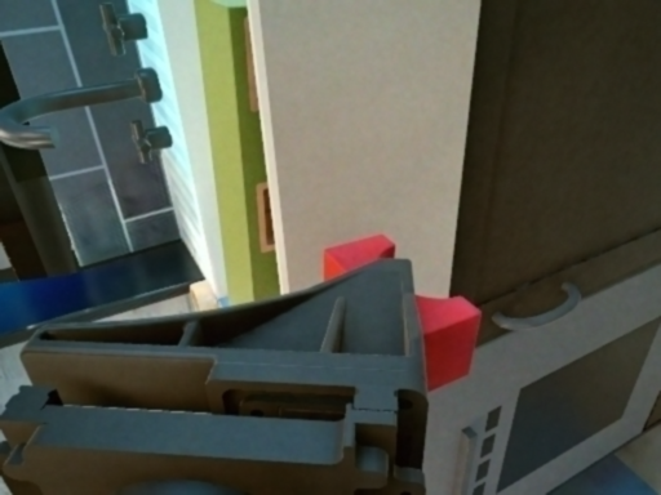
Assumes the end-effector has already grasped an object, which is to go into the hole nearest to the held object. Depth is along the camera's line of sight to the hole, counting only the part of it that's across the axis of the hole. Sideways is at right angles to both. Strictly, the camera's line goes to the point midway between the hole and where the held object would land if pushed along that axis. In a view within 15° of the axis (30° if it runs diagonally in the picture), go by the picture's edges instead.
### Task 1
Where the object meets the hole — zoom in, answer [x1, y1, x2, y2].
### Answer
[170, 160, 440, 430]
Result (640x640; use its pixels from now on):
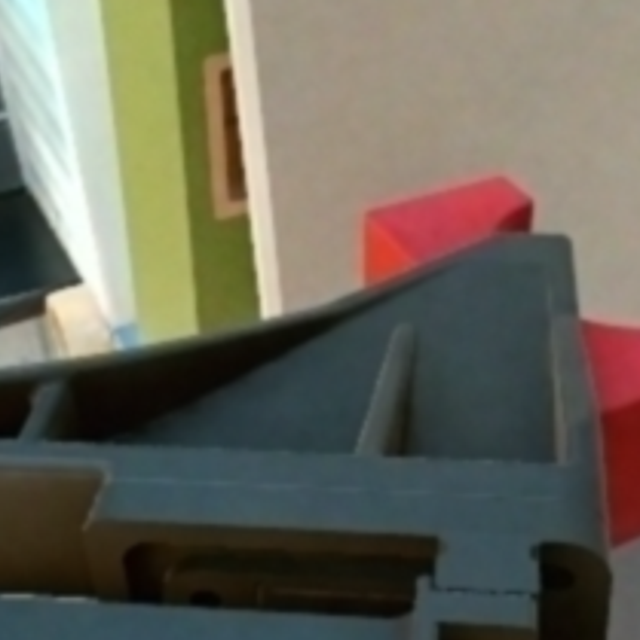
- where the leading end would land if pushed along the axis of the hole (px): (302, 133)
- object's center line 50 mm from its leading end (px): (601, 426)
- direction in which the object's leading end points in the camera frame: [-0.47, -0.46, 0.75]
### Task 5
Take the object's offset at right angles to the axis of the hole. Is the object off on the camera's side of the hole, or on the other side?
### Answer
the other side
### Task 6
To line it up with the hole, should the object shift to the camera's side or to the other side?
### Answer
the camera's side
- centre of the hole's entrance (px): (292, 123)
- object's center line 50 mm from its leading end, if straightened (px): (600, 428)
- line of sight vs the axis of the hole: 36°
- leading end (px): (430, 260)
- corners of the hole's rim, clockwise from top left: (219, 69), (357, 41), (358, 170), (228, 203)
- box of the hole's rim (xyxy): [219, 41, 358, 203]
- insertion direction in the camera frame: [-0.47, -0.47, 0.75]
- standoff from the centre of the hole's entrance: 53.9 mm
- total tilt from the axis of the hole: 0°
